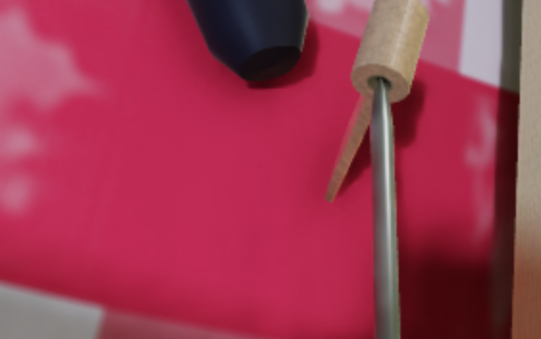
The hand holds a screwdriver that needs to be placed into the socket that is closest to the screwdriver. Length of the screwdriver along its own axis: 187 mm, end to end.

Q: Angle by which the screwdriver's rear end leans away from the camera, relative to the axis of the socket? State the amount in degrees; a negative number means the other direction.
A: -3

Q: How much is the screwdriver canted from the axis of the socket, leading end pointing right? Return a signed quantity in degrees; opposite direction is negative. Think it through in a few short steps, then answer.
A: Leading end at (380, 79)
50 mm back along its center line: (386, 299)
If it were straight, that would be at (317, 293)
The difference has a component of 67.6 px right
At about 5.47 px/mm, that's 67.6 / 5.47 = 12.4 mm
Its rear end leans asin(12.4 / 50) = 14° that way, so its leading end points left
=> -14

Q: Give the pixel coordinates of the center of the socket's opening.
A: (379, 84)

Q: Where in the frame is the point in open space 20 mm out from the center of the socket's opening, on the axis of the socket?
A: (356, 162)

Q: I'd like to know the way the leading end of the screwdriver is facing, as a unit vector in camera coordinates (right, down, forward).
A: [-0.02, -0.90, 0.43]

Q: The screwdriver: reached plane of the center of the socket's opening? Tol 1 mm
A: yes

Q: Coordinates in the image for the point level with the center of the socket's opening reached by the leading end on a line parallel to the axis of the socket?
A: (380, 78)
